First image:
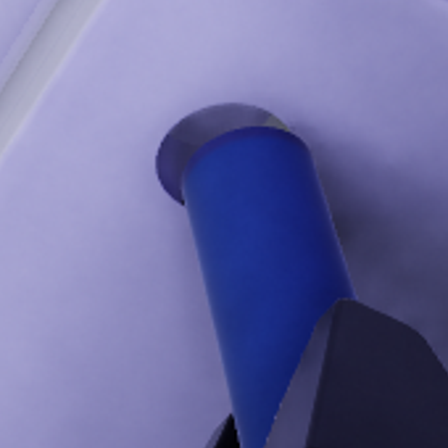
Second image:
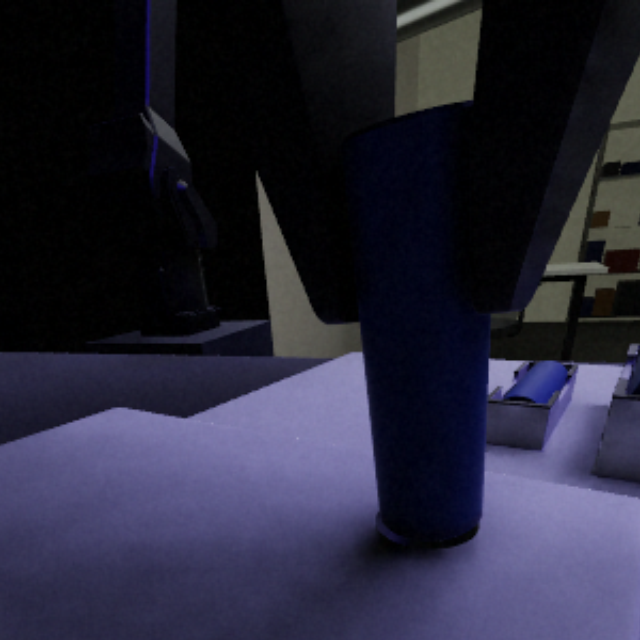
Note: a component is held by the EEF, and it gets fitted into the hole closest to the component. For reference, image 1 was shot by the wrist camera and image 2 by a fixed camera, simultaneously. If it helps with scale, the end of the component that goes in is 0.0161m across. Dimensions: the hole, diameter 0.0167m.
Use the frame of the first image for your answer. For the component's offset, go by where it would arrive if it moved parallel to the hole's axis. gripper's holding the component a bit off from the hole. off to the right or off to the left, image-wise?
to the right
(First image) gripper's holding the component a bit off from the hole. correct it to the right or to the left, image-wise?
to the left
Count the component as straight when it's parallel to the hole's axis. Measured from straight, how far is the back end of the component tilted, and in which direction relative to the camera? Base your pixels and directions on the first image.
6°, away from the camera
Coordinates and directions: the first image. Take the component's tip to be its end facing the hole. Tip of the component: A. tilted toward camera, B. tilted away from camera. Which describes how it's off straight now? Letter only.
A
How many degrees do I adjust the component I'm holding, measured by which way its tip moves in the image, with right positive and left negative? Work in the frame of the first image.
3°
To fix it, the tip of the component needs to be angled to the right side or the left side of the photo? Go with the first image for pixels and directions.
It needs to be angled to the right side.
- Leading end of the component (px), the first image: (246, 172)
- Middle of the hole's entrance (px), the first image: (226, 161)
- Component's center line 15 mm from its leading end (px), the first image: (271, 265)
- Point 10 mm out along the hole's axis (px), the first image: (236, 215)
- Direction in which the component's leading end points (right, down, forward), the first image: [-0.18, -0.71, 0.68]
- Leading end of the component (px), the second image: (429, 512)
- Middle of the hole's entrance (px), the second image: (425, 520)
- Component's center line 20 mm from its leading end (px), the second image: (425, 394)
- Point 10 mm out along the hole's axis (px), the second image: (429, 465)
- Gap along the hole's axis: 2.6 mm
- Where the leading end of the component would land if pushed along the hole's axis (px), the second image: (428, 526)
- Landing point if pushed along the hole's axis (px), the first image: (244, 159)
